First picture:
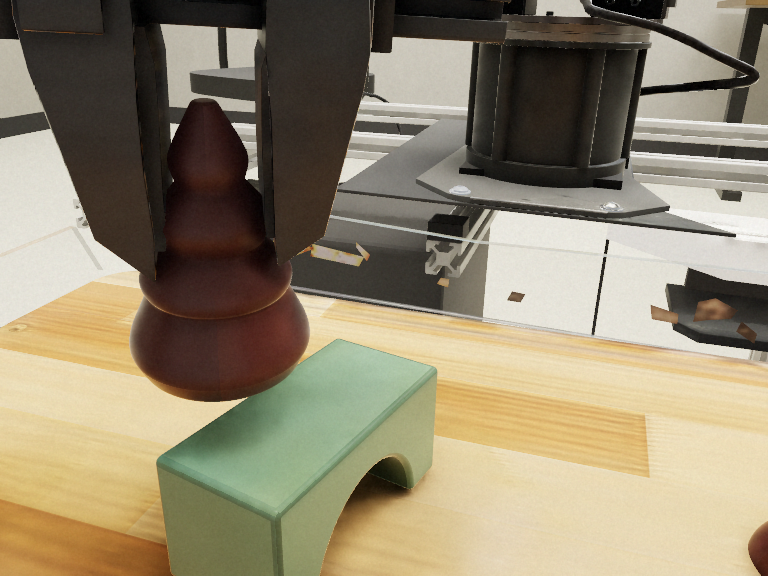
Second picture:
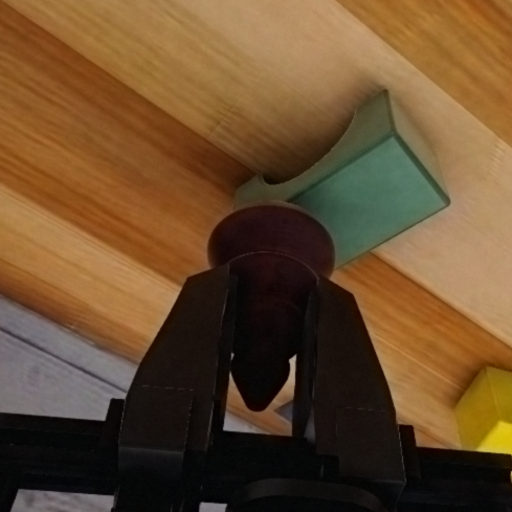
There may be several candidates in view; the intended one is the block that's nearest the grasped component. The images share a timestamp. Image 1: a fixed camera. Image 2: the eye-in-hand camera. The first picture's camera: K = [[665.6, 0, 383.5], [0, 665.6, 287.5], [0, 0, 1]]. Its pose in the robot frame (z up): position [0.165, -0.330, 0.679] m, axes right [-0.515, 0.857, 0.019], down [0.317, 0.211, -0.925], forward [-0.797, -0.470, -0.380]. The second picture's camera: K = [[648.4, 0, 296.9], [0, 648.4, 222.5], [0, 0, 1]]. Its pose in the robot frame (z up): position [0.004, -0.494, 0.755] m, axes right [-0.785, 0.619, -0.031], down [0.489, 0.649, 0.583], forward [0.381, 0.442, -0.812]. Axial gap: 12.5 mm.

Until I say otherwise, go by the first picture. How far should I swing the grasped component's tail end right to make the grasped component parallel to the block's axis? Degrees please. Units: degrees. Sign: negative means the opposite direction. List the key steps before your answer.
Leading end at (224, 359)
50 mm back along its center line: (204, 109)
If it were straight, that would be at (203, 102)
The difference has a component of 3.0 px right
At about 6.11 px/mm, that's 3.0 / 6.11 = 0.5 mm
Its tail end leans asin(0.5 / 50) = 1° that way, so its leading end points left
Final answer: -1
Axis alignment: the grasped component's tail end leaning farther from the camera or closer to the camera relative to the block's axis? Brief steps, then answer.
If it were straight, the grasped component would be seen about 62° from end-on
It's seen about 55° from end-on
Its tail end leans 62 - 55 = 7° closer to the camera, so its leading end points farther from the camera
Final answer: closer
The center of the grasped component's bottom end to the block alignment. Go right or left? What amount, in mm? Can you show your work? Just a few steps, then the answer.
Leading end at (224, 359), block at (313, 405)
Gap along the axis ≈ 12.5 mm
Pushed straight on, it lands at (228, 412)
Its miss has a component of 85.1 px left
Scale that way ≈ 4.83 px/mm
Offset = 85.1 / 4.83 = 17.6 mm
Final answer: 17.6 mm right
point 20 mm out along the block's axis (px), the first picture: (311, 320)
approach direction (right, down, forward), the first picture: [-0.02, 0.92, 0.38]
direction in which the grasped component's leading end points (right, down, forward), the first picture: [-0.05, 0.87, 0.49]
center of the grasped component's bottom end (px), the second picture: (273, 239)
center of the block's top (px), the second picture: (335, 224)
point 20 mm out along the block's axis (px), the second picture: (336, 268)
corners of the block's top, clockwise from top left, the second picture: (223, 241), (395, 130), (453, 205), (286, 301)
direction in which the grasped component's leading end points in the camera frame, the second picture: [0.04, -0.68, 0.73]
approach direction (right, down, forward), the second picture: [0.03, -0.58, 0.81]
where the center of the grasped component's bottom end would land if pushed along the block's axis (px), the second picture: (275, 213)
